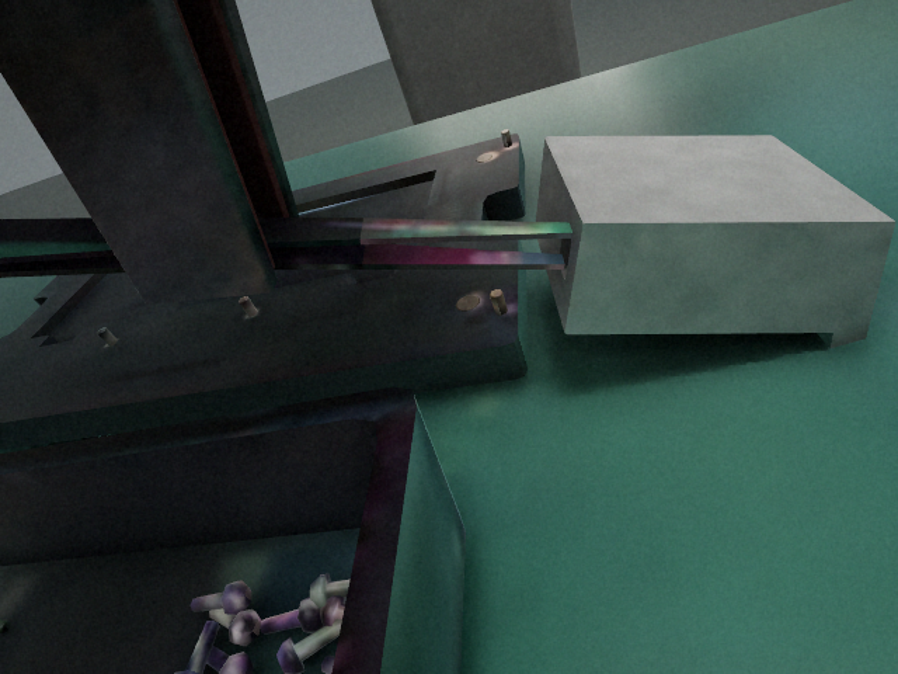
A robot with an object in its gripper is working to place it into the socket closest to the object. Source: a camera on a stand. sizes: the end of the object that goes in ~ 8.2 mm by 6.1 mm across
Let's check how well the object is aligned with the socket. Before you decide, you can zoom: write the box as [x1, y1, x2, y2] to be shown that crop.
[410, 140, 660, 390]
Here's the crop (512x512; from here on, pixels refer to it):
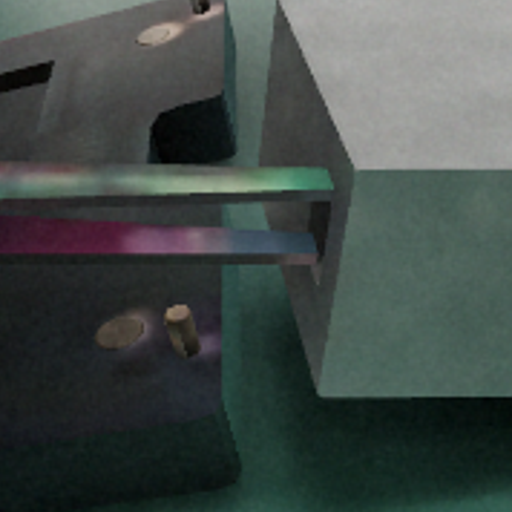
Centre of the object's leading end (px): (322, 217)
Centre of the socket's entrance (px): (317, 226)
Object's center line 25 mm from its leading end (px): (42, 214)
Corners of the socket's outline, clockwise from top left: (317, 162), (332, 200), (318, 290), (304, 249)
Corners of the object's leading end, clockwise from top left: (327, 167), (333, 189), (317, 264), (311, 243)
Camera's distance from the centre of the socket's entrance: 11.0 cm
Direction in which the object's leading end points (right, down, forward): [1.00, 0.00, 0.03]
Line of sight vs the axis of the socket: 77.4 degrees
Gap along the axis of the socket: 0.11 cm
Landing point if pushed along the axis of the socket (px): (334, 217)
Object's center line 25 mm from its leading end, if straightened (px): (42, 218)
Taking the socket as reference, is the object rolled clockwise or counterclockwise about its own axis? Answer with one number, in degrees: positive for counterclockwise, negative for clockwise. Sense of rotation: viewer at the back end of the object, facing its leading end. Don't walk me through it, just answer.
-6.4
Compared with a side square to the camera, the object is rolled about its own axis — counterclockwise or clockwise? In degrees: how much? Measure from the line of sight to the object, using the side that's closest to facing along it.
Clockwise, 35.5 degrees
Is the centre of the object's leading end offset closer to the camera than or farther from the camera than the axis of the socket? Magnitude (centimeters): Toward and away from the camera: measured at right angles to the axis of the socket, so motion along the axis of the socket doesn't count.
Closer, 0.65 cm
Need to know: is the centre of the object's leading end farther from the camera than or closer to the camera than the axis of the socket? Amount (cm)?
Closer, 0.65 cm
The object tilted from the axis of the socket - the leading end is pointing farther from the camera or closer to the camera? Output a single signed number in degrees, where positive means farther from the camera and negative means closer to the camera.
0.7
